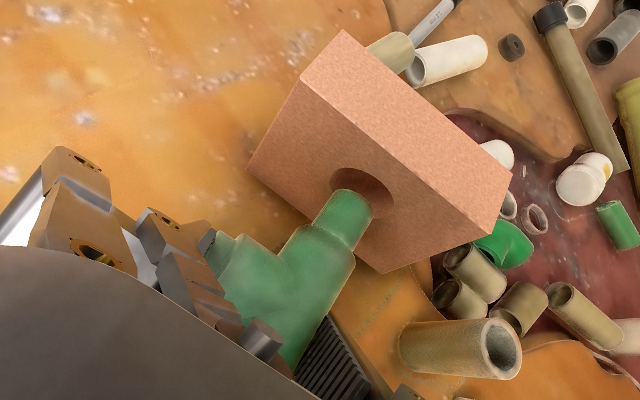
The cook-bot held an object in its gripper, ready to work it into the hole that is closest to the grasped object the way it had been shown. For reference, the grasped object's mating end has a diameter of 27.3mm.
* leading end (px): (353,205)
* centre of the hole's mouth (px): (360,194)
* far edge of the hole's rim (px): (350,210)
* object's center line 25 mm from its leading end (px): (324,250)
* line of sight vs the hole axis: 55 degrees
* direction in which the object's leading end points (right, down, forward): [0.49, -0.70, 0.51]
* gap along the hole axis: 3.1 mm
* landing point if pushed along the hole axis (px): (356,199)

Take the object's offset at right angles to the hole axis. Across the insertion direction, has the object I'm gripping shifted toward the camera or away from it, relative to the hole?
It has shifted away from the camera.

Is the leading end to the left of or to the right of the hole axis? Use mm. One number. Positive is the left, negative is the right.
0.3
